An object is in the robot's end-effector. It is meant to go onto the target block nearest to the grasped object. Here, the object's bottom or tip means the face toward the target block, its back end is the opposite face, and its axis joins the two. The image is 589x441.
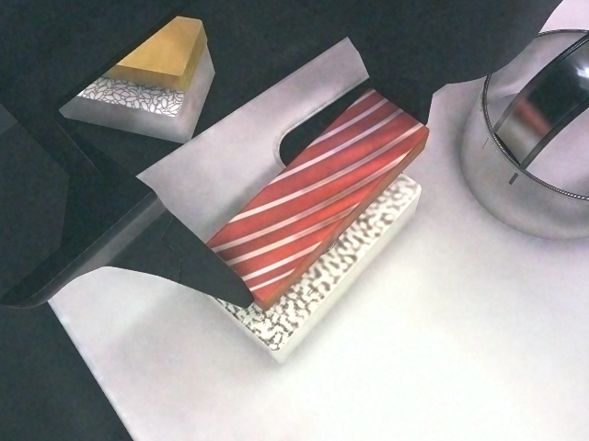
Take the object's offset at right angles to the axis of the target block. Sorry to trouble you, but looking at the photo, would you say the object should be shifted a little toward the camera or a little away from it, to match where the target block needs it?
toward

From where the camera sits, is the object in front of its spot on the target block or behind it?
behind

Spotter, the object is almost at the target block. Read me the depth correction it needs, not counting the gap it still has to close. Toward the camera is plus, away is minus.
+8.2 mm

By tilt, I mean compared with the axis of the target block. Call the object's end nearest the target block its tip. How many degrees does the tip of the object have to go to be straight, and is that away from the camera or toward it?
1.7°, away from the camera

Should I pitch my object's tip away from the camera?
Yes.

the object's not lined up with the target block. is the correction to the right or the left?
to the left

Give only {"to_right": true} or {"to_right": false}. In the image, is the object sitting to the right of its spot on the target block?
{"to_right": true}

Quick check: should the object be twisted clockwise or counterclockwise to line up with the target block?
counterclockwise

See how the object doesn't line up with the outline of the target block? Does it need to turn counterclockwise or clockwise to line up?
counterclockwise
